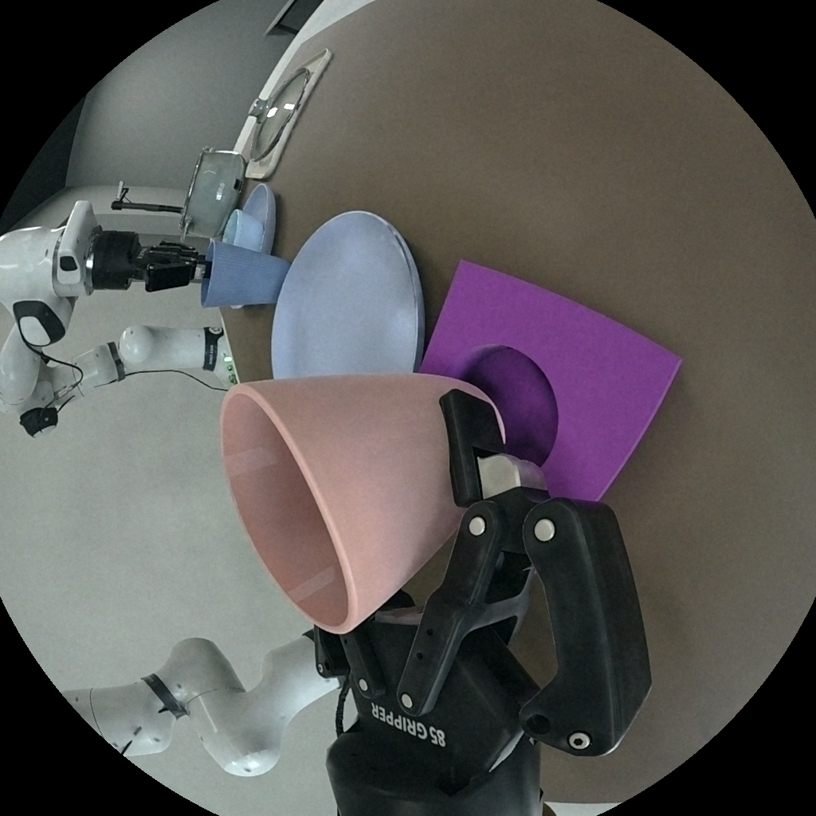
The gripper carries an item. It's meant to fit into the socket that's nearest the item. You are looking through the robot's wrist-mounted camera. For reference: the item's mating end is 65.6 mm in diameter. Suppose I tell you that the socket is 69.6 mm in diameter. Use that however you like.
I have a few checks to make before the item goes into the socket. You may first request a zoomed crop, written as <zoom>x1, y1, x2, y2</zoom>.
<zoom>160, 270, 620, 730</zoom>
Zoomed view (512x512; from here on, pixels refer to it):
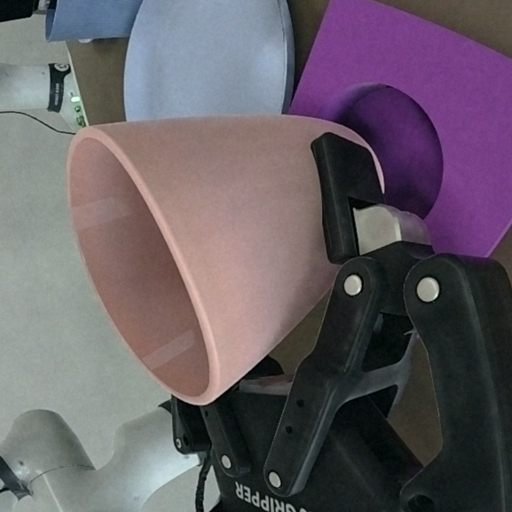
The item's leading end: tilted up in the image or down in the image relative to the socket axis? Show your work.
Leading end at [330, 180]
50 mm back along its center line: [254, 217]
If it were straight, that would be at [247, 201]
The difference has a component of 16.8 px down in the image
At about 2.87 px/mm, that's 16.8 / 2.87 = 5.9 mm
Its tail end leans asin(5.9 / 50) = 7° that way, so its leading end points up in the image
Answer: Up
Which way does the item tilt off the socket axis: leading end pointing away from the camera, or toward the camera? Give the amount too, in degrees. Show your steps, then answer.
Leading end at [330, 180]
50 mm back along its center line: [254, 217]
If it were straight, that would be at [247, 201]
The difference has a component of 2.0 px toward the camera
At about 1.85 px/mm, that's 2.0 / 1.85 = 1.1 mm
Its tail end leans asin(1.1 / 50) = 1° that way, so its leading end points away from the camera
Answer: Away, 1°
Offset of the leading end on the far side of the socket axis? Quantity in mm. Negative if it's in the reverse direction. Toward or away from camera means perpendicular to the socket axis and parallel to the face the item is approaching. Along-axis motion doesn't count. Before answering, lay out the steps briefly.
Leading end at [330, 180], socket at [366, 163]
Gap along the axis ≈ 4.3 mm
Pushed straight in, it lands at [336, 179]
Its miss has a component of 33.2 px away from the camera
Scale that way ≈ 1.87 px/mm
Offset = 33.2 / 1.87 = 17.8 mm
Answer: 17.8
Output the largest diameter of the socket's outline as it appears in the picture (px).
159 px
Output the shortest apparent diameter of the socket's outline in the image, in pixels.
137 px
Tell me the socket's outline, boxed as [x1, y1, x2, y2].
[304, 83, 443, 240]
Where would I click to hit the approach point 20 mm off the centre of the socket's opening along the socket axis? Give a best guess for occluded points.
[341, 169]
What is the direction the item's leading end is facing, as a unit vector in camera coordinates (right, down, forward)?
[0.65, -0.19, 0.74]
